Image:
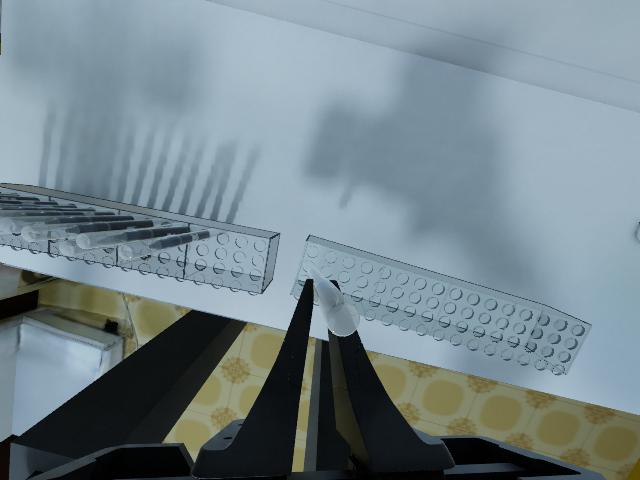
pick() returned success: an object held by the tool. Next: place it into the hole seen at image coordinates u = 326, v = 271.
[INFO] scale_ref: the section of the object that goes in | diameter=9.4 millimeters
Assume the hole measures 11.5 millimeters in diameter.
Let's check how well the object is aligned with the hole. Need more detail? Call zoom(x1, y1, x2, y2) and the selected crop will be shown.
zoom(270, 200, 370, 300)
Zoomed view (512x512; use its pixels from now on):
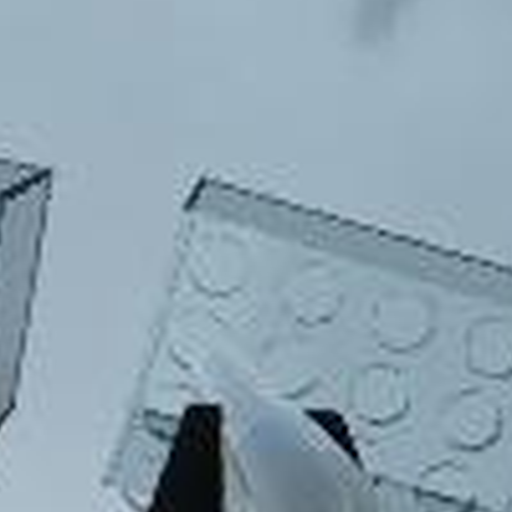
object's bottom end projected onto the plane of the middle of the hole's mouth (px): [227, 333]
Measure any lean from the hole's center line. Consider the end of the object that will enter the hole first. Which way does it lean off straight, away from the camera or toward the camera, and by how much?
Away from the camera, 11.5°
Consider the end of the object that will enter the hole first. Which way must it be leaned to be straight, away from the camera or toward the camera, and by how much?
Toward the camera, 11.5°
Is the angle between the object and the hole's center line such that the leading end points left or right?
left
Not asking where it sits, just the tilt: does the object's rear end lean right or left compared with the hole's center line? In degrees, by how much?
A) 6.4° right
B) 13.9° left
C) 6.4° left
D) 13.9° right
A
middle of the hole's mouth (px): [288, 368]
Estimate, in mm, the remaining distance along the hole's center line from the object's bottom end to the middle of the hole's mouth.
Hard to tell at this size: roughly 11 to 34 mm. A closer look would settle it.
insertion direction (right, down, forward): [0.04, -0.14, 0.99]
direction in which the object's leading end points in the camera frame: [-0.10, 0.05, 0.99]
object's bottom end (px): [218, 369]
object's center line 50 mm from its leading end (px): [243, 409]
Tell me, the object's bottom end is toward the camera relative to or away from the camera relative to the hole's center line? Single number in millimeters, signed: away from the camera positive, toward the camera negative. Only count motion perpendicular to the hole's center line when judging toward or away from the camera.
-5.5
